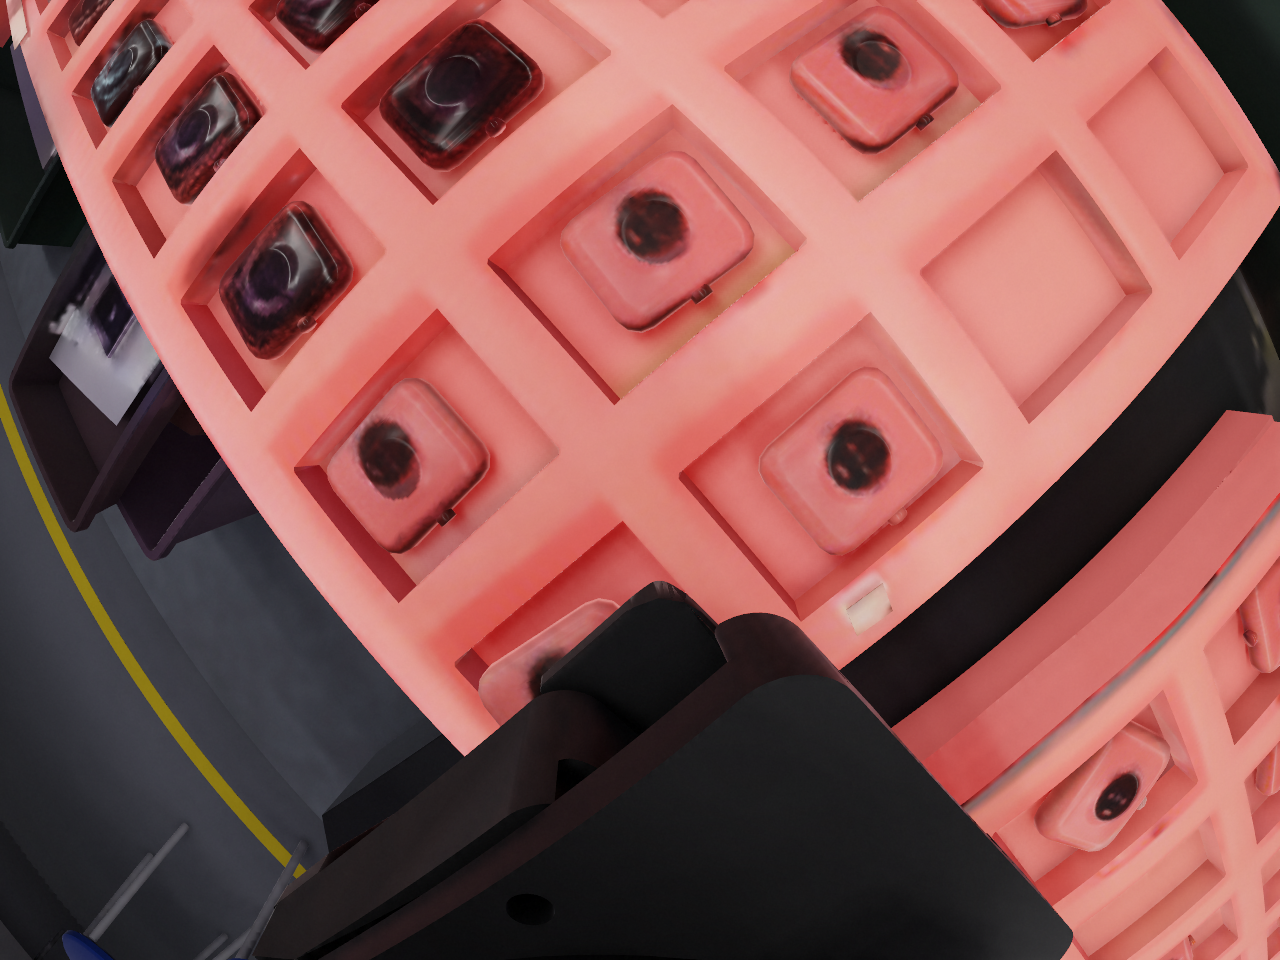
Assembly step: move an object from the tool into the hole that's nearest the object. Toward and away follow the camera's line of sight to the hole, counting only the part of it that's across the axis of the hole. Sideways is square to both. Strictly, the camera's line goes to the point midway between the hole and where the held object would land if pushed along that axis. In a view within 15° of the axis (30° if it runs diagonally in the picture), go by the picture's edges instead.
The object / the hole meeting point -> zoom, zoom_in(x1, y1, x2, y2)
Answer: zoom_in(290, 380, 870, 960)
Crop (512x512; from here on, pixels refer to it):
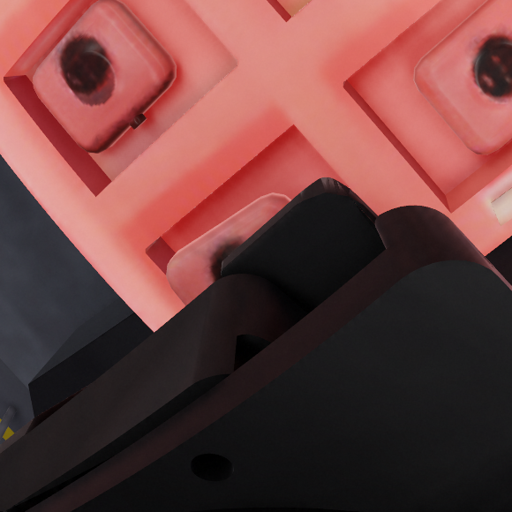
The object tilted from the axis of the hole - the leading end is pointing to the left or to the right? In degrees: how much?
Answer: 4 deg left
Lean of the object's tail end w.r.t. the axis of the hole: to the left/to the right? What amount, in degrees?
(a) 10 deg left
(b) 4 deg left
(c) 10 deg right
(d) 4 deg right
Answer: d
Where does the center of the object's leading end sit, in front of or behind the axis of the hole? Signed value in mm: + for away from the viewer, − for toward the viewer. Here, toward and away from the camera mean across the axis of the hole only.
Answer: 2.8
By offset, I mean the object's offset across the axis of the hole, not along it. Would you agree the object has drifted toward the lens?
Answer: No
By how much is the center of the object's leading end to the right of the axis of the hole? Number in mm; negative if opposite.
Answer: -1.4
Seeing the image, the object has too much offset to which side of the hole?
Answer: The left
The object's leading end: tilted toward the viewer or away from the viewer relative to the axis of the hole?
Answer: Away
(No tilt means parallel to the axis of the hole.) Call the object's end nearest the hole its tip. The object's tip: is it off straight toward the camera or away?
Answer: Away, by 5°.
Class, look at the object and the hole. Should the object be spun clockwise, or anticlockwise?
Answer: anticlockwise
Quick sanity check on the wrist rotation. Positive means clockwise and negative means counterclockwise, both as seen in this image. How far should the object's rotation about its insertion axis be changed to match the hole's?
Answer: -6°
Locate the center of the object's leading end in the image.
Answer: (256, 271)
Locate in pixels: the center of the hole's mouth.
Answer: (268, 252)
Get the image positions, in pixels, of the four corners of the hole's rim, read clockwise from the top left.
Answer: (142, 250), (293, 123), (405, 248), (248, 358)
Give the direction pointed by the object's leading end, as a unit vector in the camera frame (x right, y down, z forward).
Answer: [-0.01, -0.07, 1.00]
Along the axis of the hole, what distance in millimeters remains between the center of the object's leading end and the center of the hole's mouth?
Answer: 8.7 mm
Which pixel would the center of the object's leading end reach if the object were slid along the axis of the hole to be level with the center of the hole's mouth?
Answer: (261, 258)
